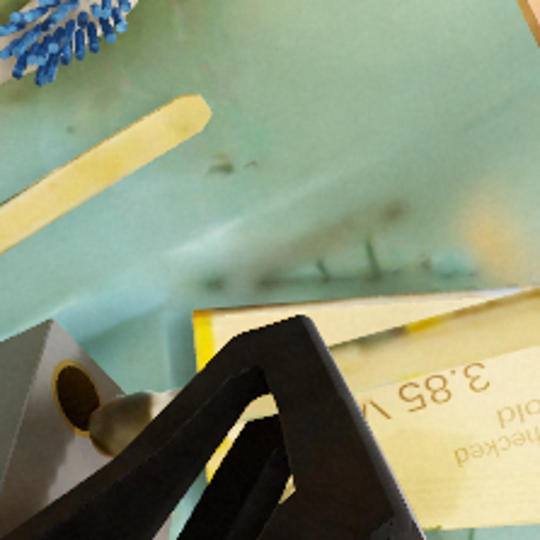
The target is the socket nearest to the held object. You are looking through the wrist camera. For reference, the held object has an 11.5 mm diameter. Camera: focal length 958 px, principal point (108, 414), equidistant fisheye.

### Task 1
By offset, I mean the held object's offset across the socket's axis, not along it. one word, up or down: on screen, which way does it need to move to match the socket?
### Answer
up
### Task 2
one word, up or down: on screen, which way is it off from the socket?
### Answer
down
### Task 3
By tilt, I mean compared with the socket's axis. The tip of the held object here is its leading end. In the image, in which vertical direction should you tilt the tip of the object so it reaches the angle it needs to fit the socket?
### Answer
Down
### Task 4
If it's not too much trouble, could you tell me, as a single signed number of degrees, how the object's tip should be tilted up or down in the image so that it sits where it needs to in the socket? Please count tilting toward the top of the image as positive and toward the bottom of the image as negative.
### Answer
-4°
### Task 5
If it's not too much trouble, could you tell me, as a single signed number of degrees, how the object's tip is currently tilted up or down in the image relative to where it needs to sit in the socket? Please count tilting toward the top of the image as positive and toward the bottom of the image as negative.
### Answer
+4°
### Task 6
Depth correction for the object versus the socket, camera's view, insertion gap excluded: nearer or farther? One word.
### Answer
nearer
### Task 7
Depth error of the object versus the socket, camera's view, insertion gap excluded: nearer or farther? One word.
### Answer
farther
